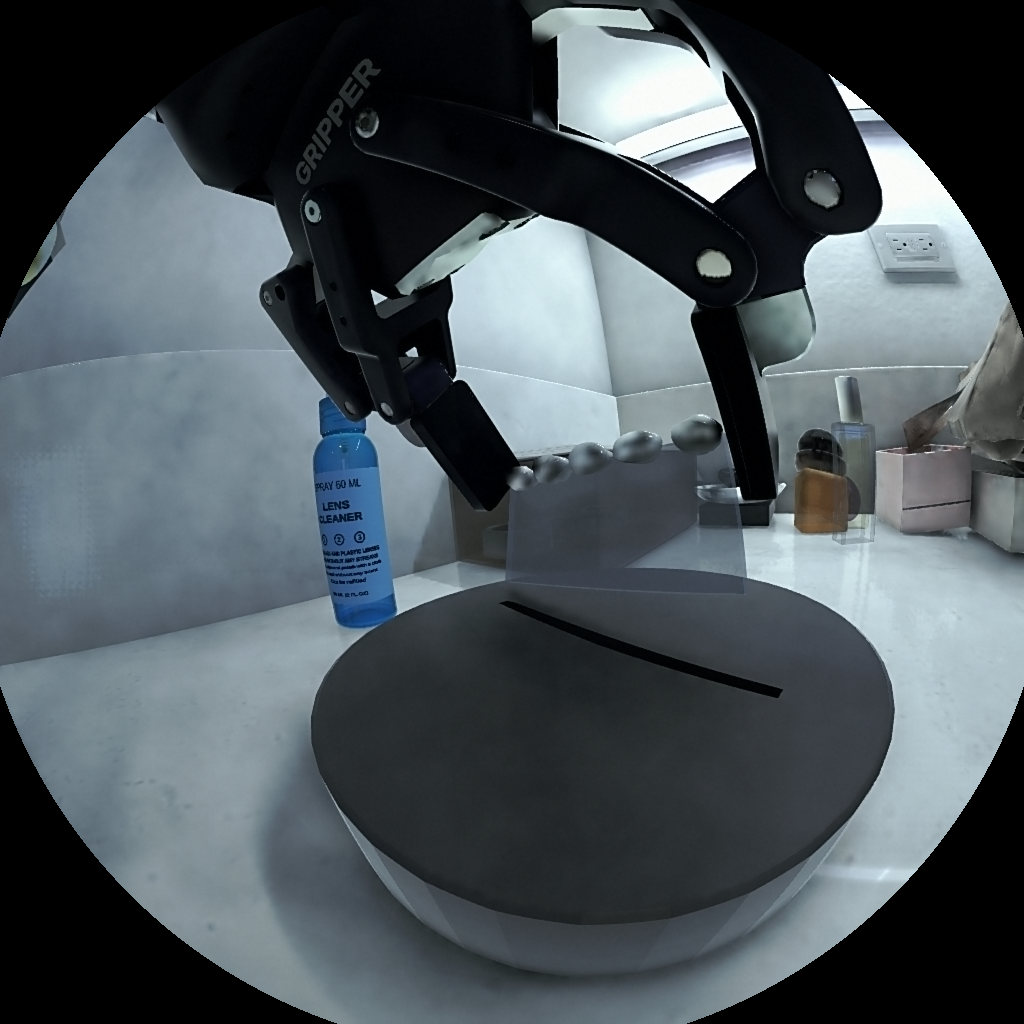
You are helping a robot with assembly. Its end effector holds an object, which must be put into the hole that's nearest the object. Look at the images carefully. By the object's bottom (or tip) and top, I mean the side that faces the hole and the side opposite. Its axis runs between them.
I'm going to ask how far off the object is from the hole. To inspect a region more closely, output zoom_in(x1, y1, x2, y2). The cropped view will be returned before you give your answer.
zoom_in(460, 330, 960, 830)
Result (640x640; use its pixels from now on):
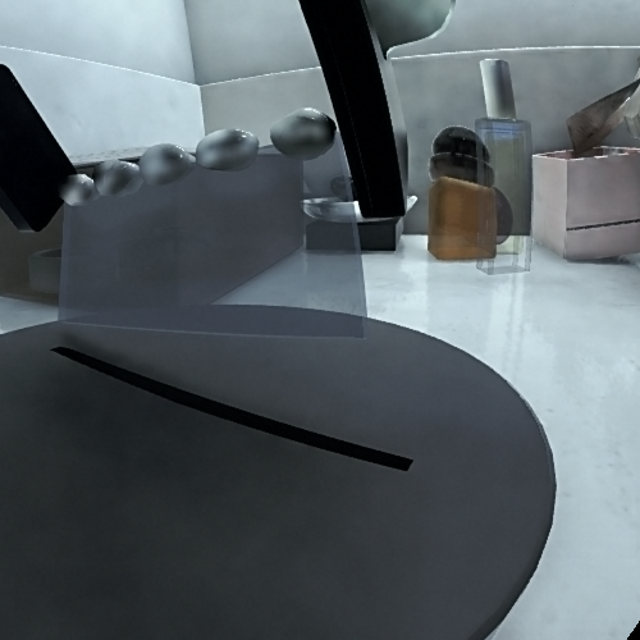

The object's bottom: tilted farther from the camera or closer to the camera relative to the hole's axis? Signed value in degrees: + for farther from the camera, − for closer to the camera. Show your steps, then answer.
If it were straight, the object would be seen about 71° from end-on
It's seen about 82° from end-on
Its top leans 82 - 71 = 11° farther from the camera, so its bottom points closer to the camera
=> -11

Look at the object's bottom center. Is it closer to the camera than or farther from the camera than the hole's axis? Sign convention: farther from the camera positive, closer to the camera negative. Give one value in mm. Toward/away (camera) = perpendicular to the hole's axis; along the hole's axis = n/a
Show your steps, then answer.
Bottom at [173, 332], hole at [184, 397]
Gap along the axis ≈ 6.6 mm
Pushed straight in, it lands at [174, 365]
Its miss has a component of 33.0 px farther from the camera
Scale that way ≈ 2.27 px/mm
Offset = 33.0 / 2.27 = 14.5 mm
=> +14.5

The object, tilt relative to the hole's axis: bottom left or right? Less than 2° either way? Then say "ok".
ok
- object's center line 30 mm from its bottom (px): [164, 175]
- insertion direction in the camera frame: [0.09, 0.99, 0.10]
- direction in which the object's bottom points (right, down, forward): [0.05, 1.00, -0.08]
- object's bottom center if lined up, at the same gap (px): [183, 361]
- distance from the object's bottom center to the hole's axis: 14.7 mm
